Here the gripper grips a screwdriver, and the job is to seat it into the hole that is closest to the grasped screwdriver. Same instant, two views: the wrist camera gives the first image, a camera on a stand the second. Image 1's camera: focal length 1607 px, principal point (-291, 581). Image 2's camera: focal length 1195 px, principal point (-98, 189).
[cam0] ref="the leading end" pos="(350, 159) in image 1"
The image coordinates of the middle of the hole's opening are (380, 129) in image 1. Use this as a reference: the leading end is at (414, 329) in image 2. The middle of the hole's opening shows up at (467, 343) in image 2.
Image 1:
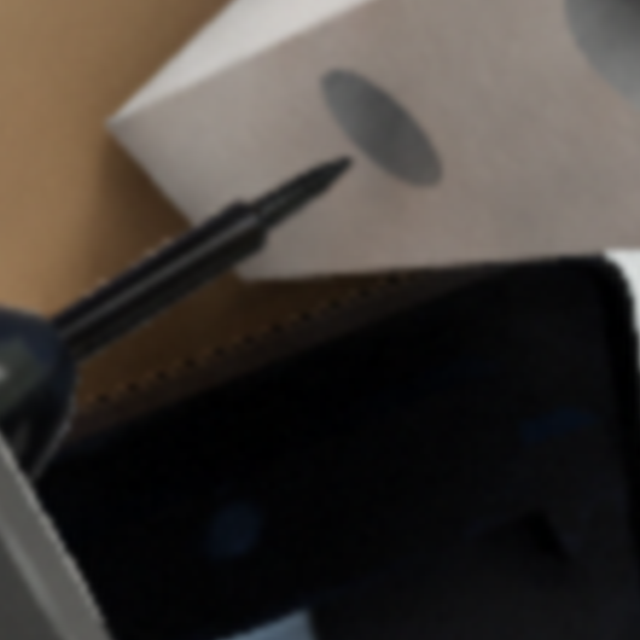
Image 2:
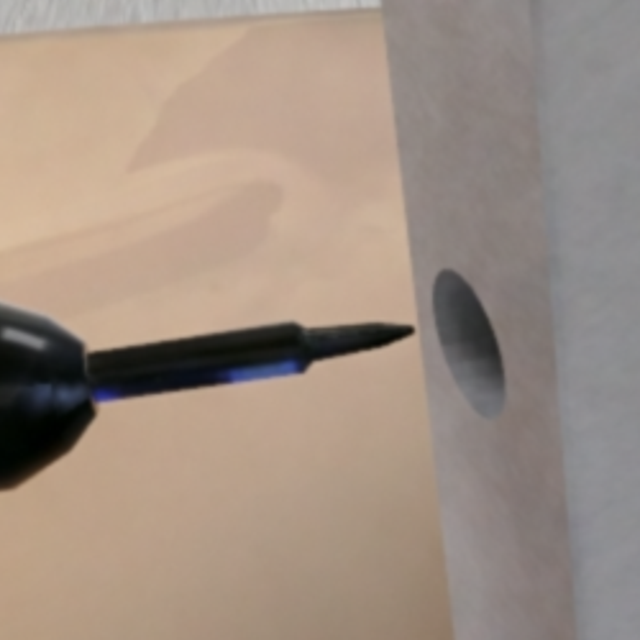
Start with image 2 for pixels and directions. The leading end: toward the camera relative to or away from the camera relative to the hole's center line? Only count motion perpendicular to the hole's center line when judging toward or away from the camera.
toward

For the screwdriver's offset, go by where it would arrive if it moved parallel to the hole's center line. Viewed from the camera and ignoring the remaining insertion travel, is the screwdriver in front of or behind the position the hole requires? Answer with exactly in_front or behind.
in_front

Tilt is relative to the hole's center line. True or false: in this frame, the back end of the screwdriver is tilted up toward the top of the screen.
True

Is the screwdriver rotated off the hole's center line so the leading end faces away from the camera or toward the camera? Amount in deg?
toward, 10.0°

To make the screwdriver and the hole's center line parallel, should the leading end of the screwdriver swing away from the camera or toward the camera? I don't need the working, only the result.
away
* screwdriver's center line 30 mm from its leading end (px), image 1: (49, 350)
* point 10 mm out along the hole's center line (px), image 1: (293, 211)
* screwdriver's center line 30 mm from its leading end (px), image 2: (82, 379)
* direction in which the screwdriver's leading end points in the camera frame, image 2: [0.95, -0.19, -0.25]
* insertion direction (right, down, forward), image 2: [0.97, -0.23, -0.06]
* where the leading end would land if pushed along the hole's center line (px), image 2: (462, 318)
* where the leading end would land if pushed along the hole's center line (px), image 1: (389, 123)

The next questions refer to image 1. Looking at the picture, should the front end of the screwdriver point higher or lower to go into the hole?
higher

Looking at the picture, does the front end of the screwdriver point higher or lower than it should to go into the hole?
lower
